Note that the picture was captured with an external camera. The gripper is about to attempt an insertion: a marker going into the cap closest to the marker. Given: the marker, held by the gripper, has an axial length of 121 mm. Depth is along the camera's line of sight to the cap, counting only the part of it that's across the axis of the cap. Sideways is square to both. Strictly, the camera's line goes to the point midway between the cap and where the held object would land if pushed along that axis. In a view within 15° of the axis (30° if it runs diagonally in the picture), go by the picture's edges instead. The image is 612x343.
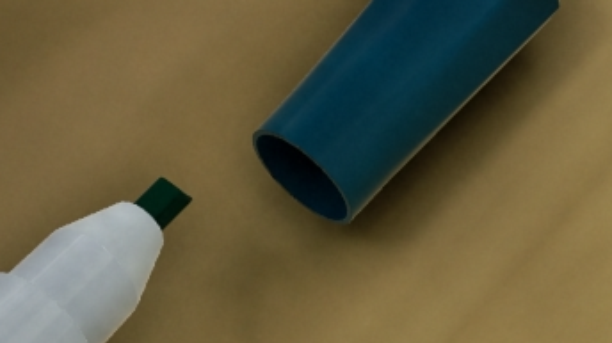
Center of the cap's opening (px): [301, 177]
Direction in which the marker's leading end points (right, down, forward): [0.60, -0.65, 0.47]
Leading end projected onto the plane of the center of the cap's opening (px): [253, 111]
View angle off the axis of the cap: 71°
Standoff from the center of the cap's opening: 11.5 mm
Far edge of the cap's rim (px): [288, 191]

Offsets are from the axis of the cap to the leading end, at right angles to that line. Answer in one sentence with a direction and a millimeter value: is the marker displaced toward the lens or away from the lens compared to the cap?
It is displaced 4.9 mm toward the lens.

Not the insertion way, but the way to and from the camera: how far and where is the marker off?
4.9 mm too close to the camera
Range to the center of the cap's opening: 56.1 cm

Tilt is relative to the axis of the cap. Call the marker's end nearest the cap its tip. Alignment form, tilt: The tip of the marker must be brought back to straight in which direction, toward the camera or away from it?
The tip must be brought back 9° toward the camera.

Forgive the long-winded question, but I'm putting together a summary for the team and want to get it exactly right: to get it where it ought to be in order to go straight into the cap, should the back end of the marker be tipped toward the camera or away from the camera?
Away

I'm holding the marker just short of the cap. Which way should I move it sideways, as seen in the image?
Right.

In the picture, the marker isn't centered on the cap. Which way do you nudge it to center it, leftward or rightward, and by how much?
Rightward, 8.8 mm
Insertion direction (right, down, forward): [0.63, -0.70, 0.33]
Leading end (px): [184, 184]
